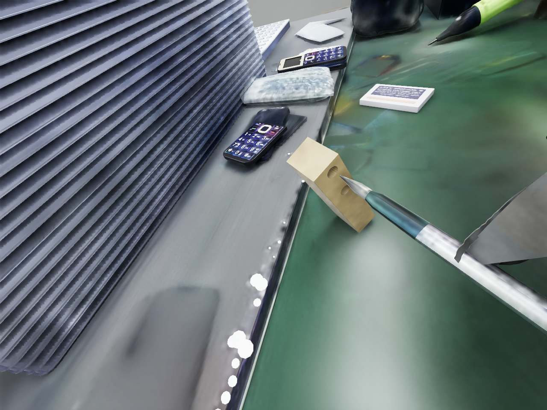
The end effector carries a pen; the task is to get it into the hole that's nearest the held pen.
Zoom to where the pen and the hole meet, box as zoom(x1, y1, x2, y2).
zoom(300, 120, 400, 220)
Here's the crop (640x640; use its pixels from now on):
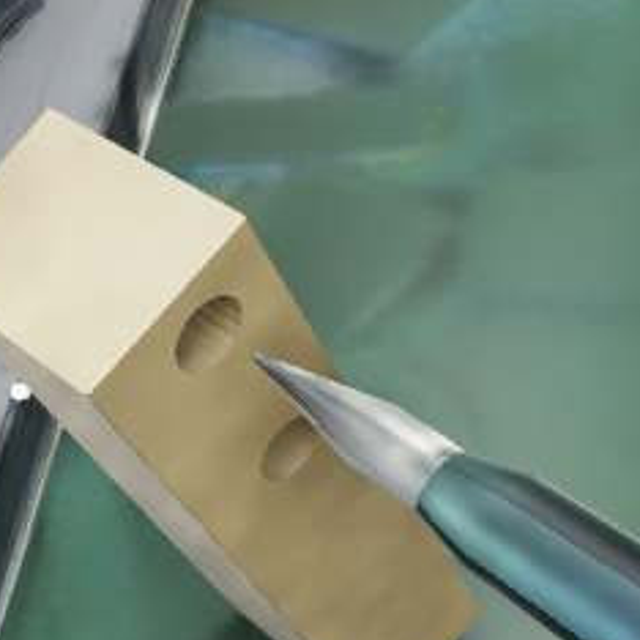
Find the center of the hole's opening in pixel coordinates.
[209, 335]
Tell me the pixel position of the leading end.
[256, 356]
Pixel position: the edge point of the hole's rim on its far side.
[230, 348]
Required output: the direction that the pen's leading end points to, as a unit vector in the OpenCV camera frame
[-0.56, -0.58, 0.60]
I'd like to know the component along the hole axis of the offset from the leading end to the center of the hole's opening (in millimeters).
3.9
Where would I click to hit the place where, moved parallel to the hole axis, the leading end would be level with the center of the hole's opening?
[228, 338]
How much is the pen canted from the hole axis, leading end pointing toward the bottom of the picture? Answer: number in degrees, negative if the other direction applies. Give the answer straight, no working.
-2
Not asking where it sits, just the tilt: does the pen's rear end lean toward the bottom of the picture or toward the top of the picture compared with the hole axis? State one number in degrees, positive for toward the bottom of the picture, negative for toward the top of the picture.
2
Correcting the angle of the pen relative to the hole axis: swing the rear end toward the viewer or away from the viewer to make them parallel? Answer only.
toward
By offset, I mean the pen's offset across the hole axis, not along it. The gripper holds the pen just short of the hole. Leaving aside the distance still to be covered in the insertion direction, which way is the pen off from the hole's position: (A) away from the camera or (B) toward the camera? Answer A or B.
A
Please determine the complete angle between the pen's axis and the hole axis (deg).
5
